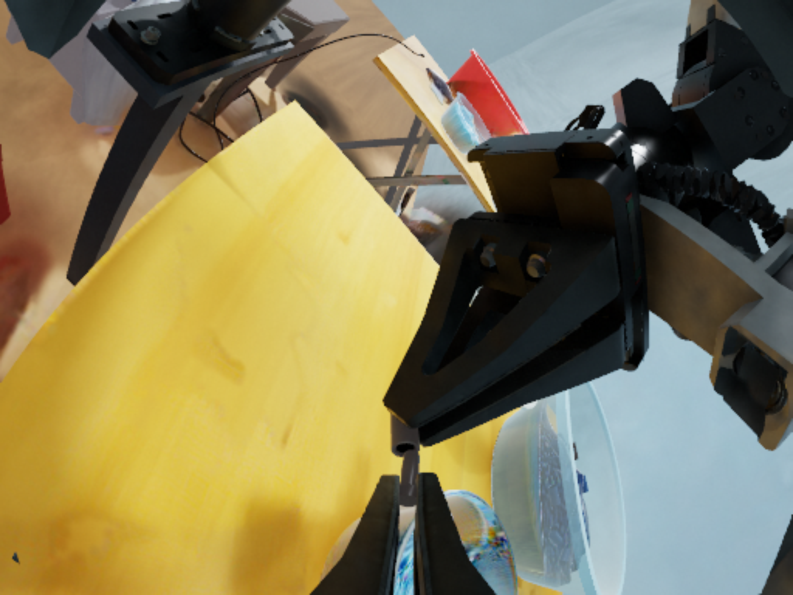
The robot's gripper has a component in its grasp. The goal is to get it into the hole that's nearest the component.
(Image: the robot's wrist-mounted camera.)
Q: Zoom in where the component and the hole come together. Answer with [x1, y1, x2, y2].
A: [320, 390, 480, 550]
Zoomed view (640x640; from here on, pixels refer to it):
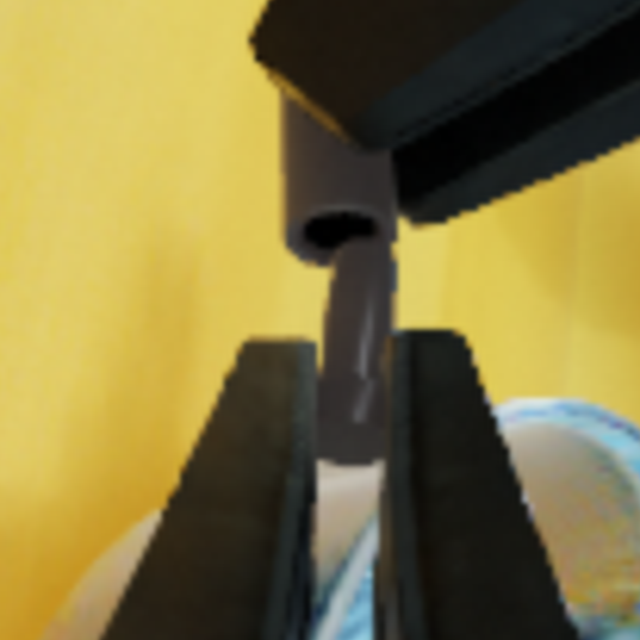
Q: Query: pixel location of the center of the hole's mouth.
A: (340, 236)
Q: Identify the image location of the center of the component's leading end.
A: (365, 257)
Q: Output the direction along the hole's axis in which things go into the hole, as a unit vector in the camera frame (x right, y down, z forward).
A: [0.00, -0.51, 0.86]
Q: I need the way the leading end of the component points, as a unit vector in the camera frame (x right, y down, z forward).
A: [0.10, -0.49, 0.87]
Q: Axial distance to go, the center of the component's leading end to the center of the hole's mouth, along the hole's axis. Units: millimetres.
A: 2 mm
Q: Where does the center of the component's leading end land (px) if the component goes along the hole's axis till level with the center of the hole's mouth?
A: (364, 236)
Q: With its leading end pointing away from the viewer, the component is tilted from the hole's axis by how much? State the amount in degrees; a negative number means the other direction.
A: 2
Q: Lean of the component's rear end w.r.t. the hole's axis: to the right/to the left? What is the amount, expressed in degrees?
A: 6 deg left
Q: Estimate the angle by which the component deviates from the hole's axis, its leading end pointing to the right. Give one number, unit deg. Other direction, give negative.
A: 6
